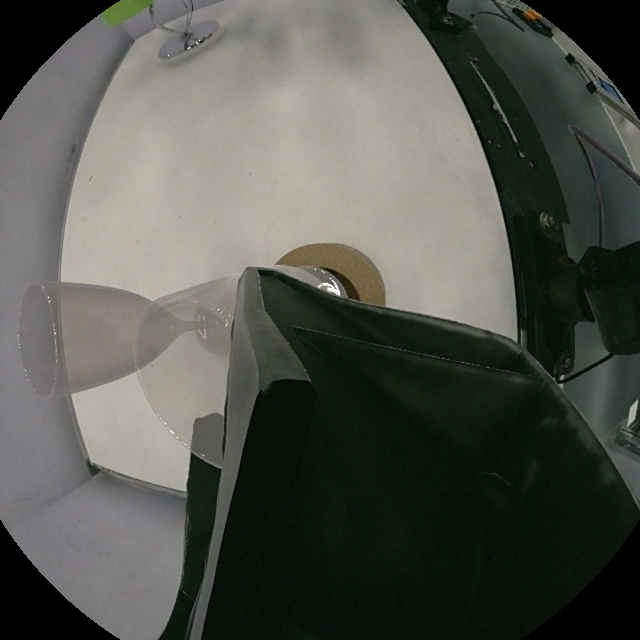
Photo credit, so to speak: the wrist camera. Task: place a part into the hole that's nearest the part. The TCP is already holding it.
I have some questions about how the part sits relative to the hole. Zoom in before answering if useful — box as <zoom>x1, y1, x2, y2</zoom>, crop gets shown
<zoom>160, 200, 410, 450</zoom>
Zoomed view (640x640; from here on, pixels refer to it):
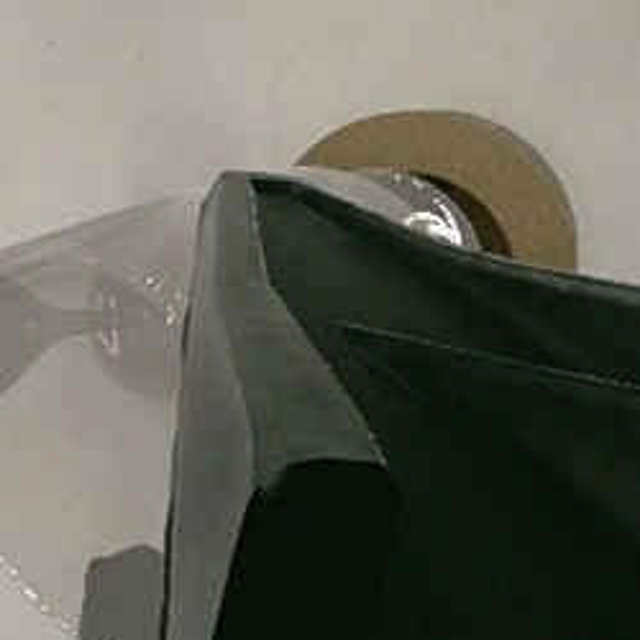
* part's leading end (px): (382, 272)
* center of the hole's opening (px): (409, 278)
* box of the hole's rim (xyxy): [311, 172, 515, 376]
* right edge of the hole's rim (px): (515, 285)
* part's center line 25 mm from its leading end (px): (349, 300)
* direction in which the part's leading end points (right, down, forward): [0.27, -0.30, 0.91]
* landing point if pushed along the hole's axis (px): (384, 270)
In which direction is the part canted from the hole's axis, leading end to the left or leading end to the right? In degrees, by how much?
1 deg right
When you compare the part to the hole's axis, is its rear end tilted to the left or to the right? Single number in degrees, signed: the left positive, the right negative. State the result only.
1
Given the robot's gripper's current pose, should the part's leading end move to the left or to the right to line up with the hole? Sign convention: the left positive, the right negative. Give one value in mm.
-6.9
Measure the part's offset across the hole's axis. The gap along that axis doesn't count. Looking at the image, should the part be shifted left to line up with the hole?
No
